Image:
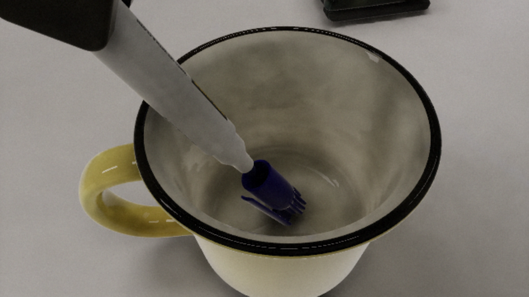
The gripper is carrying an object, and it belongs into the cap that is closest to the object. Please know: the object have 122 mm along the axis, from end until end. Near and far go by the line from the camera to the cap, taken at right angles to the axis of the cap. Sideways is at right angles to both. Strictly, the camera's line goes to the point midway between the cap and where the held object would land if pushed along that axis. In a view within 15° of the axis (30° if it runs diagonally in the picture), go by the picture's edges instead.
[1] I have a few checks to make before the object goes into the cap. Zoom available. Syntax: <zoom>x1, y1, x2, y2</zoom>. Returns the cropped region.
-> <zoom>190, 130, 290, 230</zoom>
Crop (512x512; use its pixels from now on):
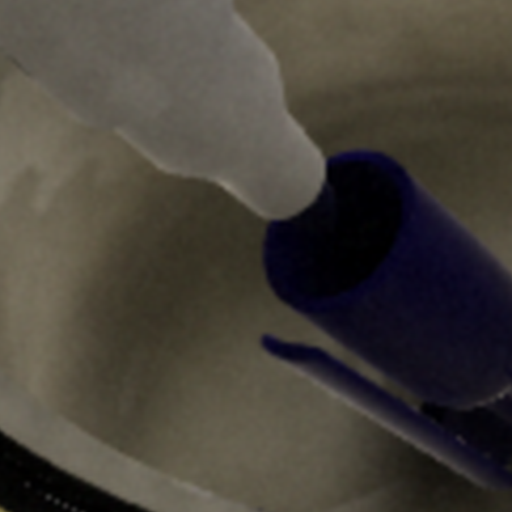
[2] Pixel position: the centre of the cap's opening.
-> (336, 228)
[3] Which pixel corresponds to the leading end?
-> (330, 224)
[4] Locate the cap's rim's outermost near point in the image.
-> (380, 264)
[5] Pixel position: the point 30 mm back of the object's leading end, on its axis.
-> (132, 28)
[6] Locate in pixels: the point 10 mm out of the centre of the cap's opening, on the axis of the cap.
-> (270, 174)
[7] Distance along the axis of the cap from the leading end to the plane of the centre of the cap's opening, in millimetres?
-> 0.8 mm
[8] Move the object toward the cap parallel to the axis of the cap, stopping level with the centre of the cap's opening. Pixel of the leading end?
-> (336, 228)
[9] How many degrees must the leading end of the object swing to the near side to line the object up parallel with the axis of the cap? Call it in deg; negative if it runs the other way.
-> 2
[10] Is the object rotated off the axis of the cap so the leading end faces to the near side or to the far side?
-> far side
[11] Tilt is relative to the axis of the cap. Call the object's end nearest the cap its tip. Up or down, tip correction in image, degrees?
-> Up 4°
